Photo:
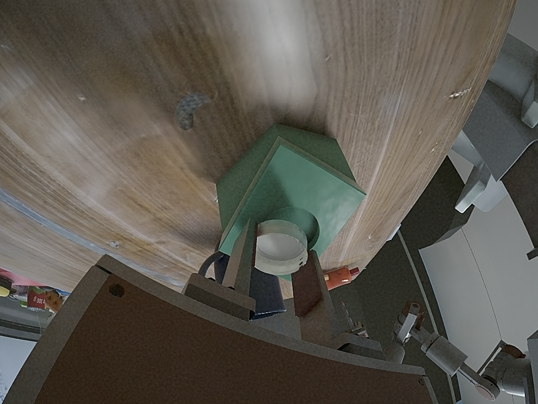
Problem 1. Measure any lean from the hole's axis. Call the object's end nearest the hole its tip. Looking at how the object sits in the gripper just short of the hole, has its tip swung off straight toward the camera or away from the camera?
Its tip has swung 11° toward the camera.
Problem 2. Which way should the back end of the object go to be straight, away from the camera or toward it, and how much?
Toward the camera, 11 degrees.
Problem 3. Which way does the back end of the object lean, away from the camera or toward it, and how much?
Away from the camera, 11 degrees.
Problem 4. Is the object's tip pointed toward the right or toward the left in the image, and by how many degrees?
Toward the right, 8°
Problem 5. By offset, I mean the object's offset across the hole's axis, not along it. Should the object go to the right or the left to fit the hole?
It should go to the right.
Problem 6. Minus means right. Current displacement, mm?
8.6 mm
